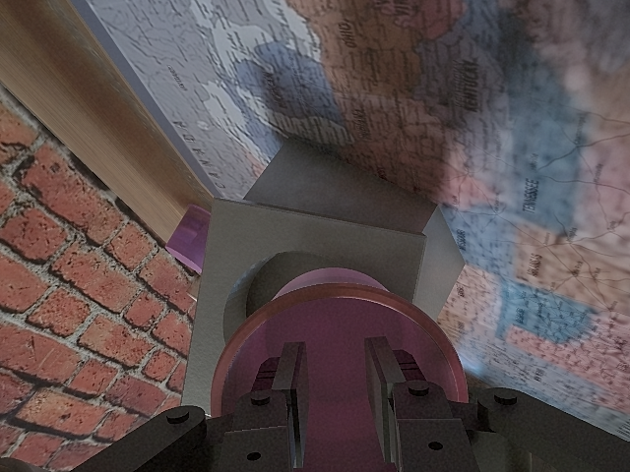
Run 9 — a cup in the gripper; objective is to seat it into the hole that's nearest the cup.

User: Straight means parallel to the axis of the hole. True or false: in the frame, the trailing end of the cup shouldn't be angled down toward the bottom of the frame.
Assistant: True
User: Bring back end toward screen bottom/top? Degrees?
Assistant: Toward screen top, 6.9°
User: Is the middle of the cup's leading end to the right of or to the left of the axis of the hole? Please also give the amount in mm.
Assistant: 16.9 mm right
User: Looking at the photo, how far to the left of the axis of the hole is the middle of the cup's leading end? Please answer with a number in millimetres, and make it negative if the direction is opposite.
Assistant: -16.9
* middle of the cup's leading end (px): (333, 337)
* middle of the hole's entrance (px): (297, 328)
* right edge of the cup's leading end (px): (405, 336)
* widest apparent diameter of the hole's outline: 158 px
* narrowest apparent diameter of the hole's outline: 150 px
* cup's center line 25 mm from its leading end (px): (335, 365)
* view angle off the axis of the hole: 18.3°
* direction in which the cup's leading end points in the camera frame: [0.01, -0.17, 0.99]
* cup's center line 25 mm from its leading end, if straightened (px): (324, 356)
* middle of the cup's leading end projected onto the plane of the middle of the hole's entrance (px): (337, 329)
